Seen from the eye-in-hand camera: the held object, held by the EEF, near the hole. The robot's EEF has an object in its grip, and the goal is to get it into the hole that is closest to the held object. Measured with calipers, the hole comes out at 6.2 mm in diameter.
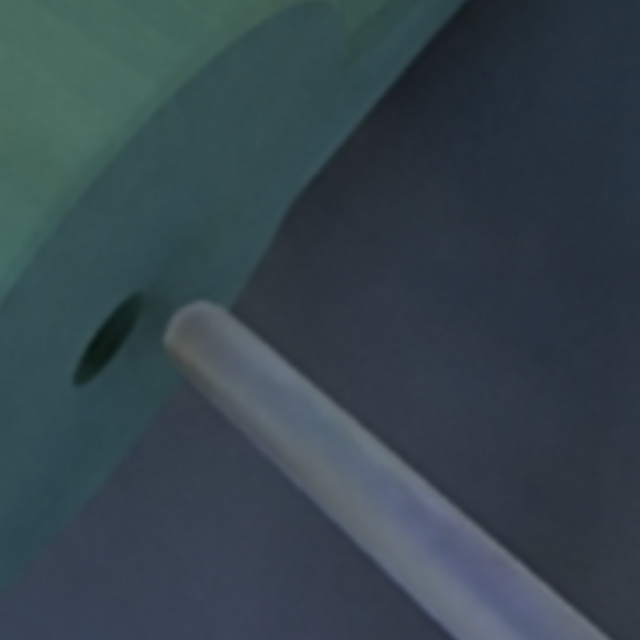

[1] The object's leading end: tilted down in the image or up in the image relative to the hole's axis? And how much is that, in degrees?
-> Up, 6°

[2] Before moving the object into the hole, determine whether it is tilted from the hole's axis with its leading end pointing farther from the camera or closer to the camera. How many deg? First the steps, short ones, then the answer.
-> If it were straight, the object would be seen about 77° from end-on
It's seen about 69° from end-on
Its back end leans 77 - 69 = 8° closer to the camera, so its leading end points farther from the camera
=> Farther, 8°
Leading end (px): [177, 317]
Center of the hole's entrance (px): [109, 339]
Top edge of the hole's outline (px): [143, 290]
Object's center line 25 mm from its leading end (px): [520, 630]
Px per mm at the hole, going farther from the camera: 4.5
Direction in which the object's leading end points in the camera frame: [-0.69, -0.64, 0.35]
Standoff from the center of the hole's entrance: 1.7 mm
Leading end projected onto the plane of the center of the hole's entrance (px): [152, 299]
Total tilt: 11°
